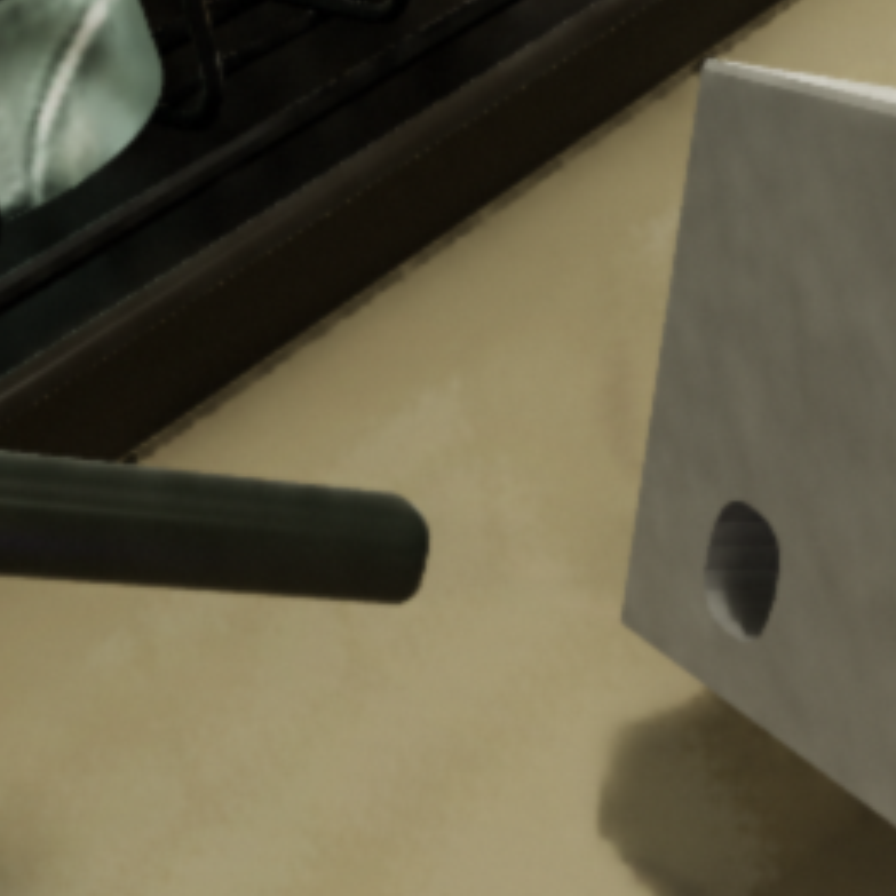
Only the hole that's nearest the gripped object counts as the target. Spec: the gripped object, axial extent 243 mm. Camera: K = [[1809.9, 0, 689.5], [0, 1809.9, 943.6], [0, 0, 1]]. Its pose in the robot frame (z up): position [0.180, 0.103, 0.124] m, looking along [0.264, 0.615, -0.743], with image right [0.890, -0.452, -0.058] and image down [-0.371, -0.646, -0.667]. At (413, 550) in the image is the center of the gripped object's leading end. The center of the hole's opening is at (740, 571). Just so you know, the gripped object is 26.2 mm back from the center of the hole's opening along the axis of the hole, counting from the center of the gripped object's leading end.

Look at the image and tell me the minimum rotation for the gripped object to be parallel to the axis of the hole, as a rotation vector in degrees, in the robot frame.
[0, -6, 0]
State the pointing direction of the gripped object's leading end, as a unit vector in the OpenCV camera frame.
[0.82, -0.04, 0.57]
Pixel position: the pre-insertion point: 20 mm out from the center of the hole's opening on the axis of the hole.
(512, 574)
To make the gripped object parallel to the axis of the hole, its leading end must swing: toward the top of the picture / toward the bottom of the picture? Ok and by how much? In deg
Up, 5°
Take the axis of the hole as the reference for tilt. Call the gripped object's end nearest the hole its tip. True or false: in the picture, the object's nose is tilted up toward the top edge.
False
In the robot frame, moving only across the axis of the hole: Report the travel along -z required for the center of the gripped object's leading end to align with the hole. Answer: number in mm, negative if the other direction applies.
-0.4
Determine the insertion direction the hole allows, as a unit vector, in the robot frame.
[0.94, 0.00, -0.35]
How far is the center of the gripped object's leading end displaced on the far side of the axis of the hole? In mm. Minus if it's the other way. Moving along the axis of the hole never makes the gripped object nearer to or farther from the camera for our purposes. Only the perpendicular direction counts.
3.8
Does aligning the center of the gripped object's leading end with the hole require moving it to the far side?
No
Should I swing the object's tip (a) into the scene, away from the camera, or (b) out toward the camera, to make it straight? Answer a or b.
b
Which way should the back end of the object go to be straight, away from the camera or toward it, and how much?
Away from the camera, 3 degrees.
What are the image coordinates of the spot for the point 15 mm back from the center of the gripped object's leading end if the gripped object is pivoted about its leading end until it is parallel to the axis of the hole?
(211, 551)
